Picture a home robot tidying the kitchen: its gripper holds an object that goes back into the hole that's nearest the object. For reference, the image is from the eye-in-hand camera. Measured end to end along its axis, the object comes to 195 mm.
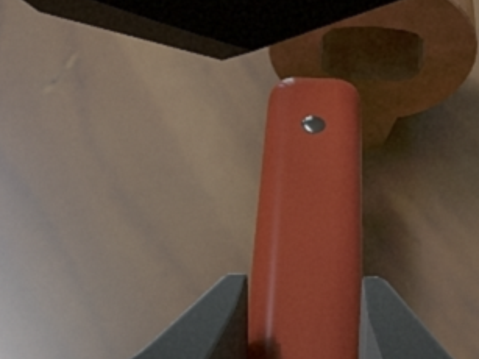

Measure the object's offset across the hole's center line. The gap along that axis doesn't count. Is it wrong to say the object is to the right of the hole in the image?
Yes

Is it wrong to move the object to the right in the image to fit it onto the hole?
No

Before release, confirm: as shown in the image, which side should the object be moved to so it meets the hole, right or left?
Right

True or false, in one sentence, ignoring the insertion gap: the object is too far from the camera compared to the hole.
True, it is too far from the camera.

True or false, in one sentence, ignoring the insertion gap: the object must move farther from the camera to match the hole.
False, it must not move farther from the camera.

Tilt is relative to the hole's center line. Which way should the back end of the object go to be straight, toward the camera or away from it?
Away from the camera, by 3.3°.

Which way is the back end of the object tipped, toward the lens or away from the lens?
Toward the lens
